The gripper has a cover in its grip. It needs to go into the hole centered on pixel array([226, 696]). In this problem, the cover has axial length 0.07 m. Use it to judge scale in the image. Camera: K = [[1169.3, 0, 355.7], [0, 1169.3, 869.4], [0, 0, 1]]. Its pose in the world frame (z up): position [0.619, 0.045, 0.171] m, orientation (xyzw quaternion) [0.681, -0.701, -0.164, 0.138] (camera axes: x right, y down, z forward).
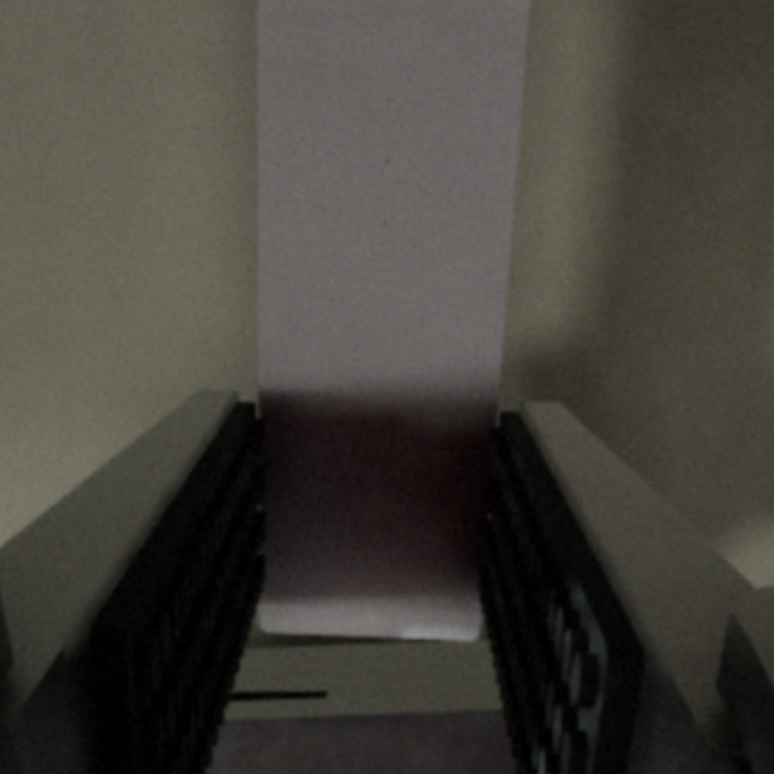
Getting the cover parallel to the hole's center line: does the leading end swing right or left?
Right
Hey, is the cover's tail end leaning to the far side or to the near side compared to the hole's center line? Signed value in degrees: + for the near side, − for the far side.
0
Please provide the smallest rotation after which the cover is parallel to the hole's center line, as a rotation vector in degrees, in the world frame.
[0, -1, 5]
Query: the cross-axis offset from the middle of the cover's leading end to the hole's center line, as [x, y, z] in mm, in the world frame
[-0.3, 19.1, -10.6]
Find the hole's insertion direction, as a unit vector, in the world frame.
[-1.00, -0.01, 0.00]
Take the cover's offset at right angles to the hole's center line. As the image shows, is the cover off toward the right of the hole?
Yes
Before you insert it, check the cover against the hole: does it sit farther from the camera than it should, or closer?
Closer
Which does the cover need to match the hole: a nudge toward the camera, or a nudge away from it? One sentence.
It needs a nudge away from the camera.
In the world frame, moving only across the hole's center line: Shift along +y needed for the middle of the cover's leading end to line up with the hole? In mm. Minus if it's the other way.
+19
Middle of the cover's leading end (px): (369, 635)
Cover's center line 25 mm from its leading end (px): (378, 403)
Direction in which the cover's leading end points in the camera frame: [-0.03, 0.91, 0.41]
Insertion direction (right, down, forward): [0.05, 0.91, 0.42]
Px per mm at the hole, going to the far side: 2.2
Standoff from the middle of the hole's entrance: 10 mm
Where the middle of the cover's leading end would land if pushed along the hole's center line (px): (373, 715)
